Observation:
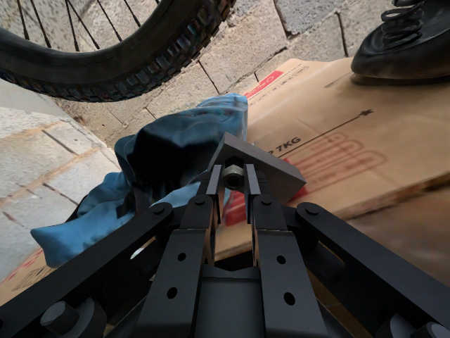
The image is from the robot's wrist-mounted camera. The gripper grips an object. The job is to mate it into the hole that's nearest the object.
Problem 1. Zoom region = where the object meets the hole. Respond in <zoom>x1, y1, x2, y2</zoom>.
<zoom>170, 130, 270, 230</zoom>
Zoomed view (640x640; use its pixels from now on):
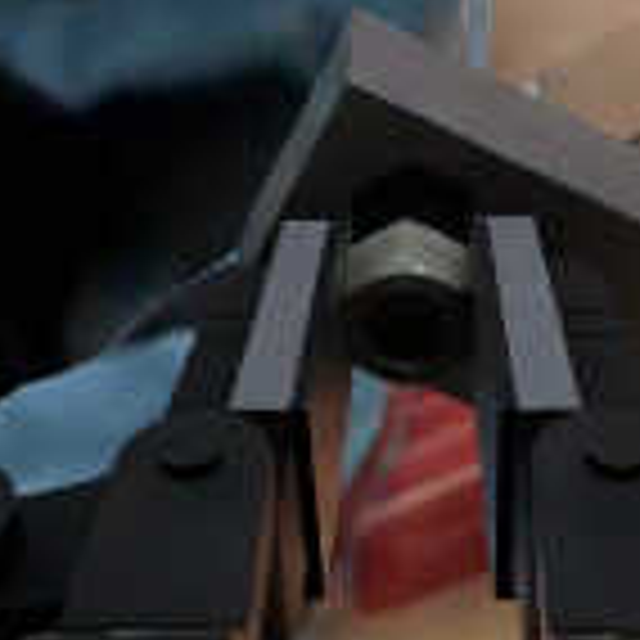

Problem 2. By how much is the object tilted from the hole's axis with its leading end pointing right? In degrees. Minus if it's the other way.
1

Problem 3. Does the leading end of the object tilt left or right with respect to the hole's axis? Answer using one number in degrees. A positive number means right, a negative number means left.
1

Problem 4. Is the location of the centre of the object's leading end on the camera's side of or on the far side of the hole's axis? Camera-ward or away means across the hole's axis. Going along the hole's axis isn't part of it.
Camera's side

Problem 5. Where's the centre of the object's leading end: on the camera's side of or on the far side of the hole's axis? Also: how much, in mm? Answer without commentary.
1.7 mm to the camera's side
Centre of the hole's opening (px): [412, 225]
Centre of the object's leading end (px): [407, 278]
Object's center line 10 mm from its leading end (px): [406, 324]
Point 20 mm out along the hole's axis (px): [414, 313]
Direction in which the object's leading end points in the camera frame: [0.05, -0.48, 0.87]
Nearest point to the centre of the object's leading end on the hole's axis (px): [413, 290]
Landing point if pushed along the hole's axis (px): [406, 214]
